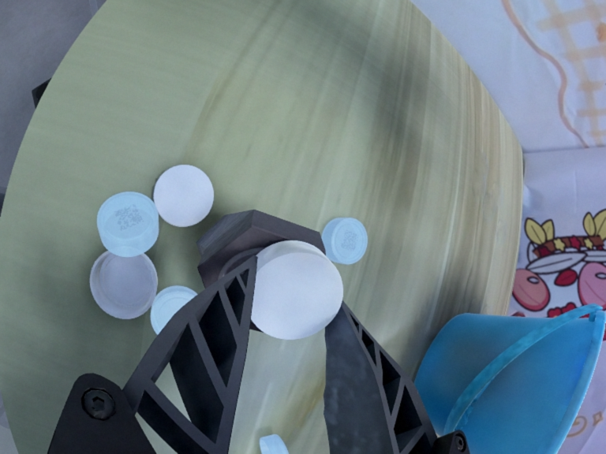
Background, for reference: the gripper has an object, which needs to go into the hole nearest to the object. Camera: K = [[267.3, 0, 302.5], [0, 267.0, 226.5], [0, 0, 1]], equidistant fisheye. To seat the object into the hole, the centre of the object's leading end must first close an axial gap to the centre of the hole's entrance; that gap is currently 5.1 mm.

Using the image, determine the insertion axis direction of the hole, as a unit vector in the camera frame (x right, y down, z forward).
[-0.09, -0.43, 0.90]

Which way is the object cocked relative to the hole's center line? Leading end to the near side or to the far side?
Far side

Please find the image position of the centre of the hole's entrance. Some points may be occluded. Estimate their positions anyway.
(266, 290)

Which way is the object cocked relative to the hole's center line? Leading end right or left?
Left

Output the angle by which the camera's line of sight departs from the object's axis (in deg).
27.2

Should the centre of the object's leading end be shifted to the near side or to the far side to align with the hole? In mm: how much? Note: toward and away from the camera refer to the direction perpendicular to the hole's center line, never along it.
6.8 mm to the far side

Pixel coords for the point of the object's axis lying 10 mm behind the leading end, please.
(295, 296)

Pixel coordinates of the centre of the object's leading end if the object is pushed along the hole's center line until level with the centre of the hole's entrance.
(288, 275)

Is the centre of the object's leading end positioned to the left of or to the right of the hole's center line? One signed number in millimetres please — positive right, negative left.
8.5

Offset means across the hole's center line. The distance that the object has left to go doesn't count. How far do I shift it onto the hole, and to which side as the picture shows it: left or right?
8.5 mm to the left

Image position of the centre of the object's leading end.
(289, 284)

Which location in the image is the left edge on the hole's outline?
(221, 290)

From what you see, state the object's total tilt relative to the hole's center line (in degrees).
14.5
